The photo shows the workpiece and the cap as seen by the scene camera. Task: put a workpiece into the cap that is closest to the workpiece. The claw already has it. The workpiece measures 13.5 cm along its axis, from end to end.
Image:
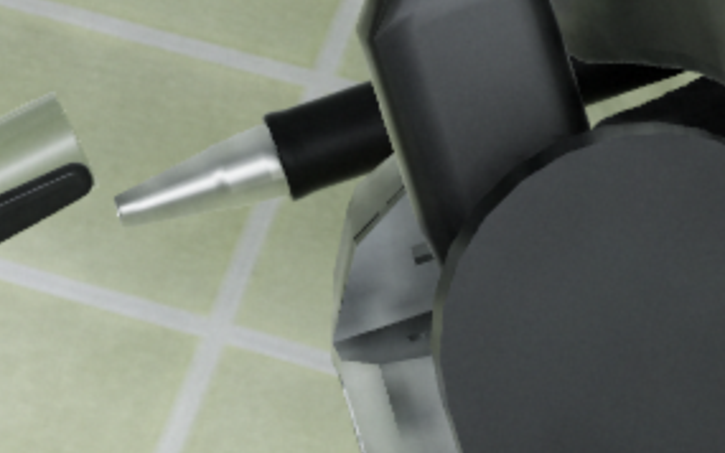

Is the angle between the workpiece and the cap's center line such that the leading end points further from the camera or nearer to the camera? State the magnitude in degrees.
2.8° nearer

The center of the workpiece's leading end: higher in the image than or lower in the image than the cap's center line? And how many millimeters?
7.9 mm lower

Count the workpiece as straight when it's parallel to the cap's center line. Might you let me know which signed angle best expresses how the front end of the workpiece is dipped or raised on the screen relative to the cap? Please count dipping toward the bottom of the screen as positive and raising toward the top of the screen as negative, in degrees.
-7.2°
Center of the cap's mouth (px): (76, 138)
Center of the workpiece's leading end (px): (118, 213)
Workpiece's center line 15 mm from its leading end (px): (273, 160)
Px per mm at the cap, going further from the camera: 0.3
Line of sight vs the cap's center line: 88.6°
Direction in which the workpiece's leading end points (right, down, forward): [-0.95, 0.32, 0.05]
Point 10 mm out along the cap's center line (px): (173, 90)

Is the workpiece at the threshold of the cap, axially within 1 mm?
Yes
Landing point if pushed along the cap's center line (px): (113, 215)
